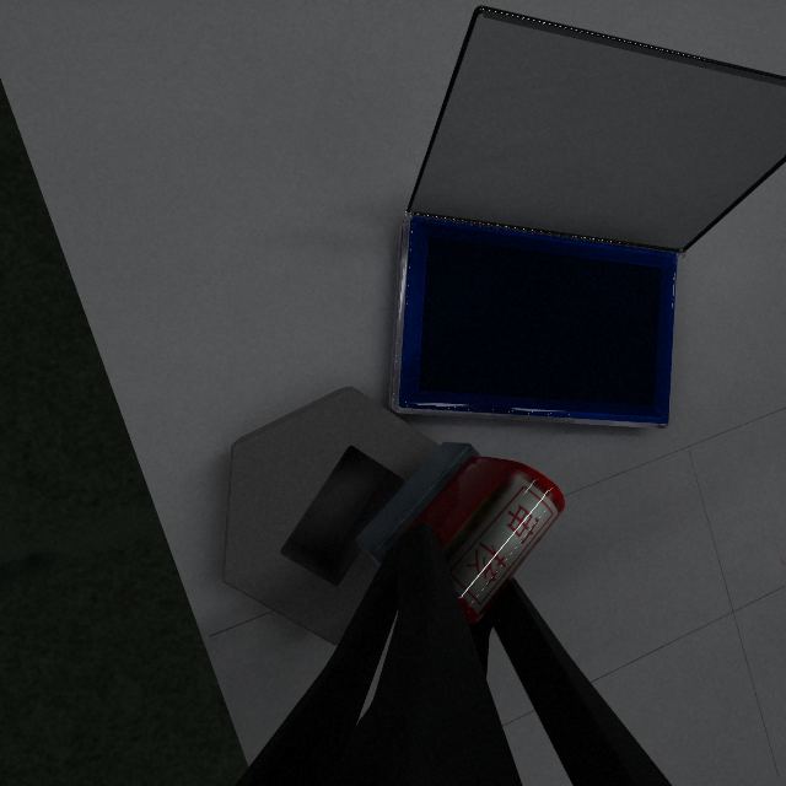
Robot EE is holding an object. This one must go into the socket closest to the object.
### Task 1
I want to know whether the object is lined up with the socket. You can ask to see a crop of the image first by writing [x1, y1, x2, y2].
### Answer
[210, 350, 590, 730]
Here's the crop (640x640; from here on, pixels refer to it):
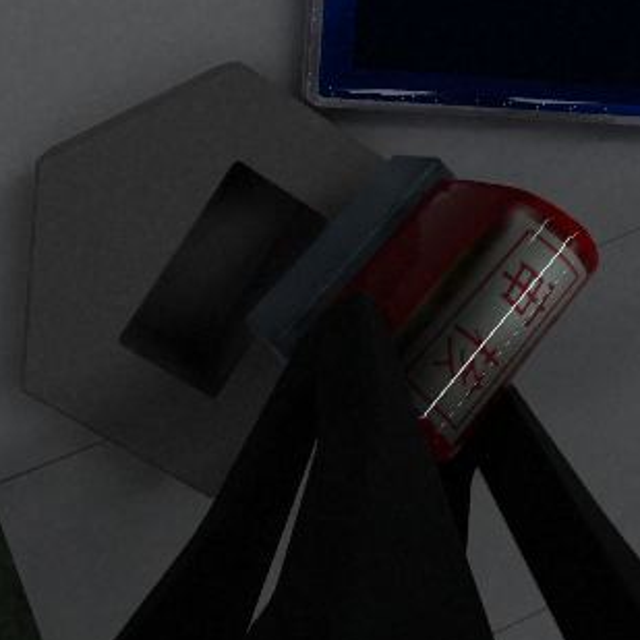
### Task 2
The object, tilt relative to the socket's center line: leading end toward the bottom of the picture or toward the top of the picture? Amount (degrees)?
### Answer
3° down
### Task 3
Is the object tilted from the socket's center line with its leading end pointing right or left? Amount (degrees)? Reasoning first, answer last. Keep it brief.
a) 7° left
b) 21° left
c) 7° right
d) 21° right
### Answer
Leading end at (360, 274)
50 mm back along its center line: (495, 327)
If it were straight, that would be at (454, 352)
The difference has a component of 42.1 px right
At about 6.59 px/mm, that's 42.1 / 6.59 = 6.4 mm
Its back end leans asin(6.4 / 50) = 7° that way, so its leading end points left
Answer: a
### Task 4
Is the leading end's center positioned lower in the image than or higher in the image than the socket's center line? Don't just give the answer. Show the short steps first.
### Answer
Leading end at (360, 274), socket at (225, 279)
Gap along the axis ≈ 29.2 mm
Pushed straight in, it lands at (326, 246)
Its miss has a component of 27.9 px toward the top of the picture
Scale that way ≈ 4.41 px/mm
Offset = 27.9 / 4.41 = 6.3 mm
Answer: Higher
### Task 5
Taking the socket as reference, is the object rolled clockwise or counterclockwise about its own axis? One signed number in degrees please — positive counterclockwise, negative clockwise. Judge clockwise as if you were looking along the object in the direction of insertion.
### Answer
-13
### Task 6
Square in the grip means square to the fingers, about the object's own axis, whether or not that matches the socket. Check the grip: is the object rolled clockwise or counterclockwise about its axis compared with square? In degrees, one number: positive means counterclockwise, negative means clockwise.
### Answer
-13
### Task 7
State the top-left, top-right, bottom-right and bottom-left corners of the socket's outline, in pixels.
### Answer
(236, 158), (329, 219), (215, 400), (116, 341)
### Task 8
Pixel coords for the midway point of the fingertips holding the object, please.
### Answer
(398, 340)
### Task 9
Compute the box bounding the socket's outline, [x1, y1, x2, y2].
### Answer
[116, 158, 329, 400]
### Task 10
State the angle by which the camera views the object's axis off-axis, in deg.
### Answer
24
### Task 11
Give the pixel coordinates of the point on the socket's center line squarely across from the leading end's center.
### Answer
(243, 313)
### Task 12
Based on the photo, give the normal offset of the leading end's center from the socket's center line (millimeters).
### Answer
24.2
